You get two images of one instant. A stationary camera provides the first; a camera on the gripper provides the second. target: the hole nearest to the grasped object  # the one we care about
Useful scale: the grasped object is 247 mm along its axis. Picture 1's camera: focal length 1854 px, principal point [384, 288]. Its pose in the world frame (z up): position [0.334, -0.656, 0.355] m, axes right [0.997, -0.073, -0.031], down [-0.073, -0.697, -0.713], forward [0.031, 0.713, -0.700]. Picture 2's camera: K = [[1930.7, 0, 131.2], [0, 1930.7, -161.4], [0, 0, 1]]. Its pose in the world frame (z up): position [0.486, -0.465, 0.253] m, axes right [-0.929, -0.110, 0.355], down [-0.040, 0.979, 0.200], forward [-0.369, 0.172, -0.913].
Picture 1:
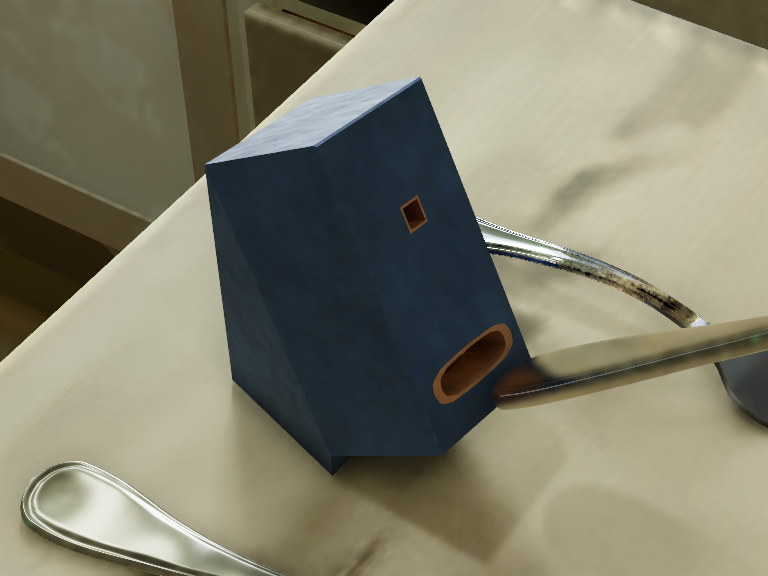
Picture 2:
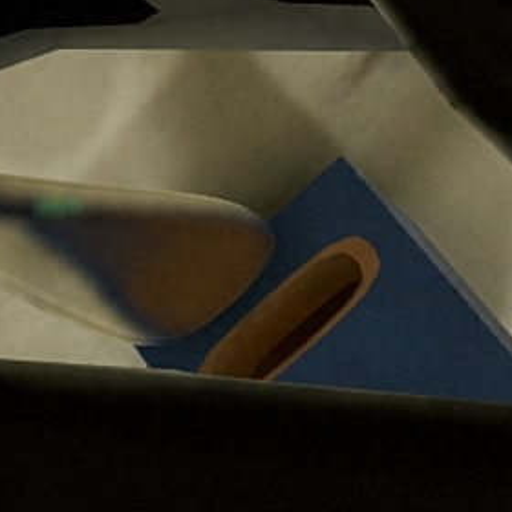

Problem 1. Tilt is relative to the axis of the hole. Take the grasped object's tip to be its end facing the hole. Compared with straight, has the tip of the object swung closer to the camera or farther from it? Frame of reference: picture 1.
closer

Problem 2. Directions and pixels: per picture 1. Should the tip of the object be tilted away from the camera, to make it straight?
Yes

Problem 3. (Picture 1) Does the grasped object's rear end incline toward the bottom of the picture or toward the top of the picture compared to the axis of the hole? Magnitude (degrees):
8° up

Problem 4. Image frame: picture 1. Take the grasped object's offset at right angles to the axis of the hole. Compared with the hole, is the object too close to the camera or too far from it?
Too far

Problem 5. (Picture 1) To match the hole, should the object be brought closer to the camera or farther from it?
Closer

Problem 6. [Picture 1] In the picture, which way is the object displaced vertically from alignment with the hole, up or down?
Down

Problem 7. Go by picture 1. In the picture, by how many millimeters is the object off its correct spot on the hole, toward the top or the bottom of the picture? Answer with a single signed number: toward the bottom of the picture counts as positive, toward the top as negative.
+6 mm
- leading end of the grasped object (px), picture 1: [501, 386]
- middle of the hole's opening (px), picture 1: [473, 363]
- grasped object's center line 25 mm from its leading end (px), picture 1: [585, 369]
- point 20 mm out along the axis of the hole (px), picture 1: [538, 359]
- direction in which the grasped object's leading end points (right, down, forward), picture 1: [-0.73, 0.20, 0.66]
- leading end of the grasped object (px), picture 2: [231, 286]
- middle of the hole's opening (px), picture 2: [286, 322]
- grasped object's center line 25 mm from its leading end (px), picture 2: [155, 267]
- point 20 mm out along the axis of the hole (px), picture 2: [234, 288]
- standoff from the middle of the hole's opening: 3 mm
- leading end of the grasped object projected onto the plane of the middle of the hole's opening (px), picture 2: [238, 291]
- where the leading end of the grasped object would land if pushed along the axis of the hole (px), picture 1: [491, 387]

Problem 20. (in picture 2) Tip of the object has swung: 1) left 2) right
2

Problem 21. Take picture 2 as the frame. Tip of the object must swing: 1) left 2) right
1

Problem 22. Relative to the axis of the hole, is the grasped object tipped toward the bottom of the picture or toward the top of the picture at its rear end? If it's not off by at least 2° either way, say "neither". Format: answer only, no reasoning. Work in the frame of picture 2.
down

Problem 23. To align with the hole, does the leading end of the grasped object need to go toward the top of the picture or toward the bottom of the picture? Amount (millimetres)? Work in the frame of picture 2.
5 mm down
